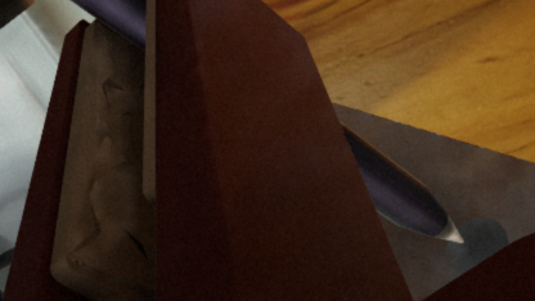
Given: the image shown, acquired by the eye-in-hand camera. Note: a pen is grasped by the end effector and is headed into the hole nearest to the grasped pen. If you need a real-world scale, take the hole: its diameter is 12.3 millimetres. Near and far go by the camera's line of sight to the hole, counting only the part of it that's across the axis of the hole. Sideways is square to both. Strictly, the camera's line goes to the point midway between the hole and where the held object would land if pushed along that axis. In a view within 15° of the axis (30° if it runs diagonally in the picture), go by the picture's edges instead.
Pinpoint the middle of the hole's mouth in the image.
(475, 249)
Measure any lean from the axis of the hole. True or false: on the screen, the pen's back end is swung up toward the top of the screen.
False
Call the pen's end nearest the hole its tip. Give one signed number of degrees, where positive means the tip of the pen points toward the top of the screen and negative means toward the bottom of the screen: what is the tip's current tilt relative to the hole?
2
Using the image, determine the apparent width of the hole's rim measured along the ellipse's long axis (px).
70
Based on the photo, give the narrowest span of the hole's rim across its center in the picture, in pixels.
57
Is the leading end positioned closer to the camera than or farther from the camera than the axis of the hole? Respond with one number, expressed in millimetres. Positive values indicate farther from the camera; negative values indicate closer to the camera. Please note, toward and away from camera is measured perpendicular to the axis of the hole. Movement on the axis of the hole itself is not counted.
+1.8
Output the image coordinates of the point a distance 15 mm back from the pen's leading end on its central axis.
(413, 206)
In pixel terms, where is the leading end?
(461, 241)
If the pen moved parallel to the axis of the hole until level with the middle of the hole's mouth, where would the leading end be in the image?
(468, 246)
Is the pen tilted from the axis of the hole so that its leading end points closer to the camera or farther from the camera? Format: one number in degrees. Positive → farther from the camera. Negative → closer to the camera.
+4
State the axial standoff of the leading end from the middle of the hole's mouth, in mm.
2.1
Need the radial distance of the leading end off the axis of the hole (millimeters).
1.8
